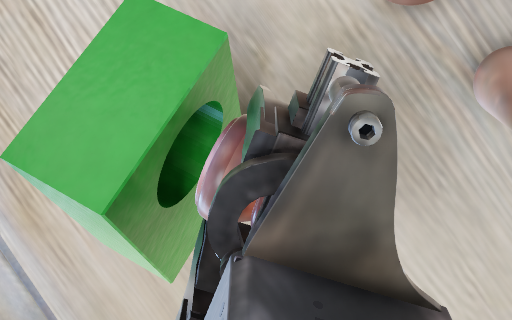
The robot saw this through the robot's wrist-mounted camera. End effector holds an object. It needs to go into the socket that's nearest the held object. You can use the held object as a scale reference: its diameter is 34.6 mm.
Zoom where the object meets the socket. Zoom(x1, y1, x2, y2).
zoom(70, 10, 320, 260)
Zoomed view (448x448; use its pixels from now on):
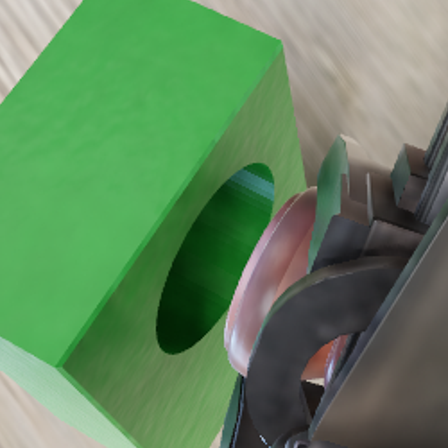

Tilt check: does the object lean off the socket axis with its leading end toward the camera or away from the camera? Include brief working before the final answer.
Leading end at (265, 271)
10 mm back along its center line: (318, 296)
If it were straight, that would be at (317, 298)
The difference has a component of 1.1 px away from the camera
At about 1.44 px/mm, that's 1.1 / 1.44 = 0.8 mm
Its tail end leans asin(0.8 / 10) = 5° that way, so its leading end points toward the camera
Answer: toward

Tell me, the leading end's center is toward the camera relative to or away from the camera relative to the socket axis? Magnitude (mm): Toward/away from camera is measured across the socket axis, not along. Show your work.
Leading end at (265, 271), socket at (218, 259)
Gap along the axis ≈ 10.2 mm
Pushed straight in, it lands at (214, 245)
Its miss has a component of 10.3 px toward the camera
Scale that way ≈ 2.0 px/mm
Offset = 10.3 / 2.0 = 5.2 mm
Answer: toward, 5.2 mm

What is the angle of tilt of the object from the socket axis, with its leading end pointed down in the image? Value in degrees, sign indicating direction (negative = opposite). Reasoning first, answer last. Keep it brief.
Leading end at (265, 271)
10 mm back along its center line: (318, 296)
If it were straight, that would be at (317, 298)
The difference has a component of 2.0 px up in the image
At about 6.01 px/mm, that's 2.0 / 6.01 = 0.3 mm
Its tail end leans asin(0.3 / 10) = 2° that way, so its leading end points down in the image
Answer: 2

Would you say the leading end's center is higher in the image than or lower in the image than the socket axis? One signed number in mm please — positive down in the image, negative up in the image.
-1.9

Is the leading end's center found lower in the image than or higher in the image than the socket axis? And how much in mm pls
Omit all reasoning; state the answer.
higher, 1.9 mm
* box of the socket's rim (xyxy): [156, 162, 274, 354]
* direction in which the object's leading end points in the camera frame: [-0.89, -0.42, 0.16]
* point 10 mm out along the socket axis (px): (267, 284)
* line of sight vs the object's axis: 77 degrees
